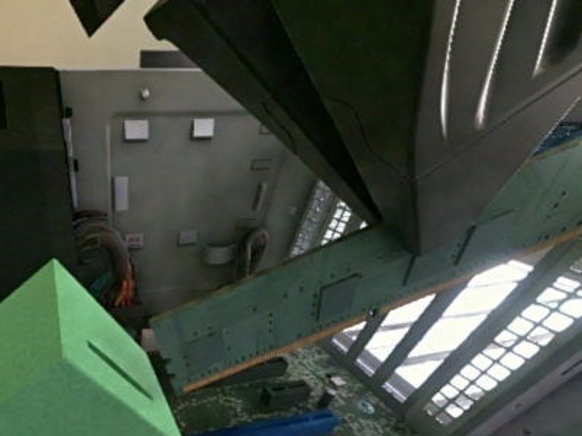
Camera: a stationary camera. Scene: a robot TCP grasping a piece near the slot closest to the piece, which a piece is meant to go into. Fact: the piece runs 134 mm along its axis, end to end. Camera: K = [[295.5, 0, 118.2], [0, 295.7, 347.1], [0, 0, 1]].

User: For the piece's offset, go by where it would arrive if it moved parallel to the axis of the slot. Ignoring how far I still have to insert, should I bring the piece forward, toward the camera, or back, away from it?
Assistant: I should bring it forward.

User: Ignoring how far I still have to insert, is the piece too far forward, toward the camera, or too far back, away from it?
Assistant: It's too far back.

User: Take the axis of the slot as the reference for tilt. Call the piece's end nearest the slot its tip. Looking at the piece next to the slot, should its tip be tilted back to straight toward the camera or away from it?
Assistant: Its tip should be tilted back away from the camera.

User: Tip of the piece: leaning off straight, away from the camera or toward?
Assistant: Toward

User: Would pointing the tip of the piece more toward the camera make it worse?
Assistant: Yes

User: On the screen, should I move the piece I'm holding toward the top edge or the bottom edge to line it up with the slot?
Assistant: top

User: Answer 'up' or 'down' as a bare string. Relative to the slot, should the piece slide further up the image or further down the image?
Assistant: up

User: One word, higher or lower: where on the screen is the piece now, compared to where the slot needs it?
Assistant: lower

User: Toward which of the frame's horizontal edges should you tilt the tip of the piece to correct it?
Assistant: Toward the bottom edge

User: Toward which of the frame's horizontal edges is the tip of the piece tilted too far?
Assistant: Toward the top edge

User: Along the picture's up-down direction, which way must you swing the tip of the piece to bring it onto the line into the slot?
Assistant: Downward
